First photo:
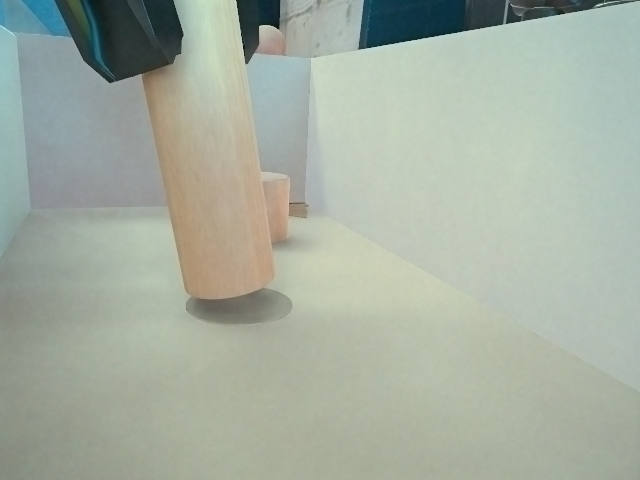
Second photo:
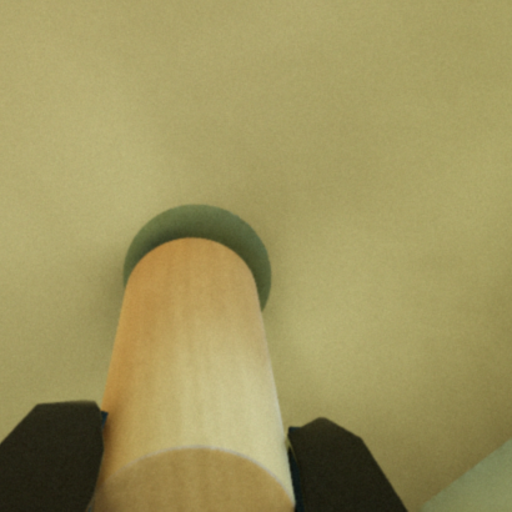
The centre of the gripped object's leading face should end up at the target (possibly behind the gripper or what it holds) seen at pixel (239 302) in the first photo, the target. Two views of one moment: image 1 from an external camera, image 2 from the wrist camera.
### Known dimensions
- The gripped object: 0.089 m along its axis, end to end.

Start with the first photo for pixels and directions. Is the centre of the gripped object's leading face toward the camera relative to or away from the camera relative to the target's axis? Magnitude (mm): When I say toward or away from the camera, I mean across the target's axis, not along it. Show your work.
The first photo: leading end at (230, 281), target at (239, 302)
The second photo: leading end at (191, 299), target at (197, 277)
Let g be the gap along the axis, d the offset away from the first photo's camera, and s the offset to the right in the first photo
s ≈ -3.0 mm
In the first photo it looks 6.9 mm out along the axis: 0.93 g + 0.36 d = 6.9
In the second photo it looks 4.9 mm out along the axis: 0.23 g + 0.77 d - 0.59 s = 4.9
Solving: g = 6.6 mm, d = 2.1 mm
Final answer: away, 2.1 mm

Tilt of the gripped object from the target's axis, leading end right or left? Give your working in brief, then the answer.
Leading end at (230, 281)
50 mm back along its center line: (203, 124)
If it were straight, that would be at (232, 122)
The difference has a component of 28.9 px left
At about 3.43 px/mm, that's 28.9 / 3.43 = 8.4 mm
Its back end leans asin(8.4 / 50) = 10° that way, so its leading end points right
Final answer: right

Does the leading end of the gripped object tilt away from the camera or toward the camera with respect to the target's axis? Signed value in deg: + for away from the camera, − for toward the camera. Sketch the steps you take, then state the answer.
If it were straight, the gripped object would be seen about 71° from end-on
It's seen about 69° from end-on
Its back end leans 71 - 69 = 2° toward the camera, so its leading end points away from the camera
Final answer: 2
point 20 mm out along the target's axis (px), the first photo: (240, 242)
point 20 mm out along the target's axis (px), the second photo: (187, 297)
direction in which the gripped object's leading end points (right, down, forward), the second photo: [-0.17, -0.27, 0.95]
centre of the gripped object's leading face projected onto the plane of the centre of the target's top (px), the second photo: (195, 292)
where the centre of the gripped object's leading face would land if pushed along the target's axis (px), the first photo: (230, 300)

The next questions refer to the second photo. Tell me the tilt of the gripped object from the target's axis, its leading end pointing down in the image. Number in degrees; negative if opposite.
-8

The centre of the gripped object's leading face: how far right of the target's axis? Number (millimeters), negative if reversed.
-0.6

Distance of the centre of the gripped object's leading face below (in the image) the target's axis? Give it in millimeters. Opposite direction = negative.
3.6
